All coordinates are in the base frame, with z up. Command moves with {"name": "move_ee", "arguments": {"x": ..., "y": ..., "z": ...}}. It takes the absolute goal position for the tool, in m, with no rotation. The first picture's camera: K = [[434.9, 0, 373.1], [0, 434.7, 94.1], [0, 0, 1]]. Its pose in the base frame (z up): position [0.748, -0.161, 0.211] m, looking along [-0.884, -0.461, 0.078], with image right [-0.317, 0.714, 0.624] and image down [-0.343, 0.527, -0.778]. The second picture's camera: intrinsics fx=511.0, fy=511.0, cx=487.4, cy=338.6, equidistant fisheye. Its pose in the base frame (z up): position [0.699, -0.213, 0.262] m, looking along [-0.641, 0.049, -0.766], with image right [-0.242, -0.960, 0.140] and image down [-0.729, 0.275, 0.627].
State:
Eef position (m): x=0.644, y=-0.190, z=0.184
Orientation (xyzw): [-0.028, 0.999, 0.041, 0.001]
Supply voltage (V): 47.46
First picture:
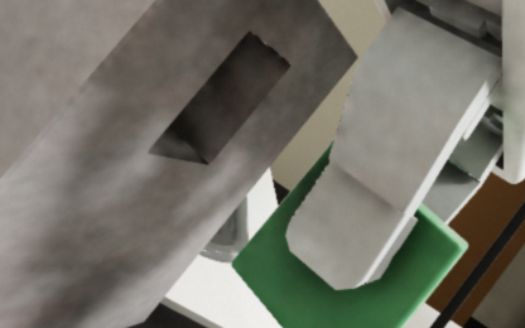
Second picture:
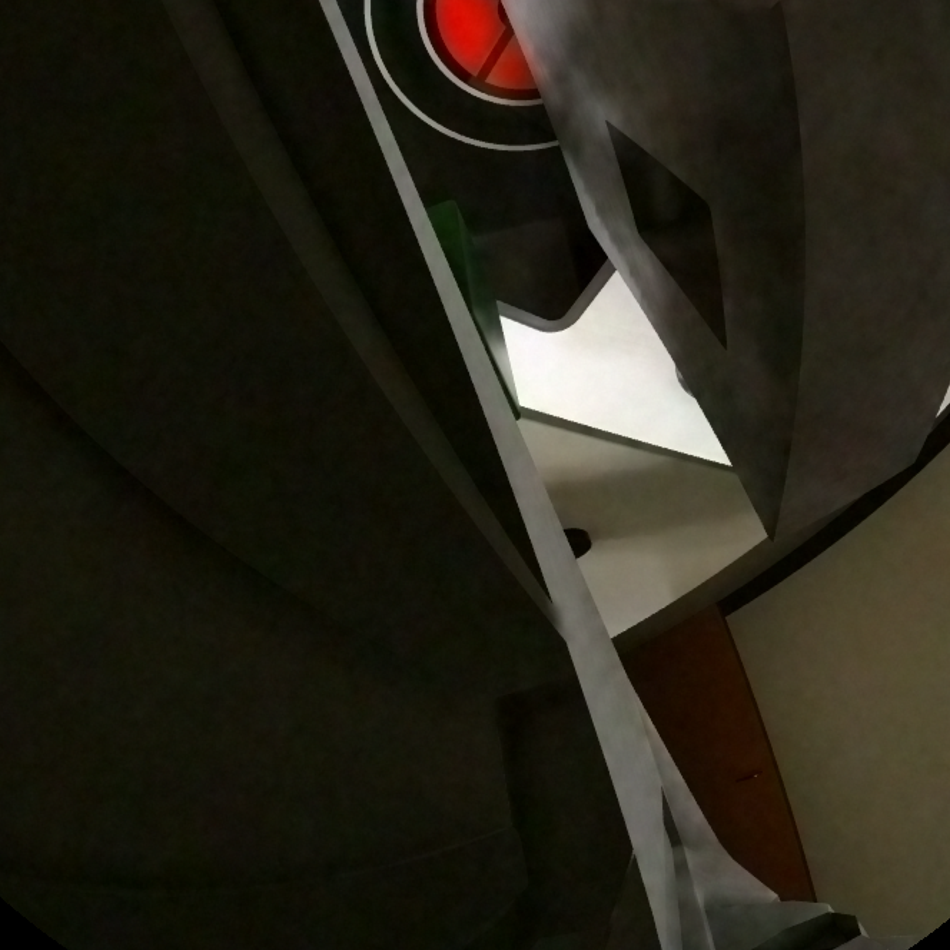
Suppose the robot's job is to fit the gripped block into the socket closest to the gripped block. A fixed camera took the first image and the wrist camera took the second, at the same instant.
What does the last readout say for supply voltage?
47.46 V
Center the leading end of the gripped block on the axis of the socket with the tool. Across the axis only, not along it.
{"name": "move_ee", "arguments": {"x": 0.649, "y": -0.189, "z": 0.190}}
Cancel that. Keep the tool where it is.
{"name": "move_ee", "arguments": {"x": 0.644, "y": -0.190, "z": 0.184}}
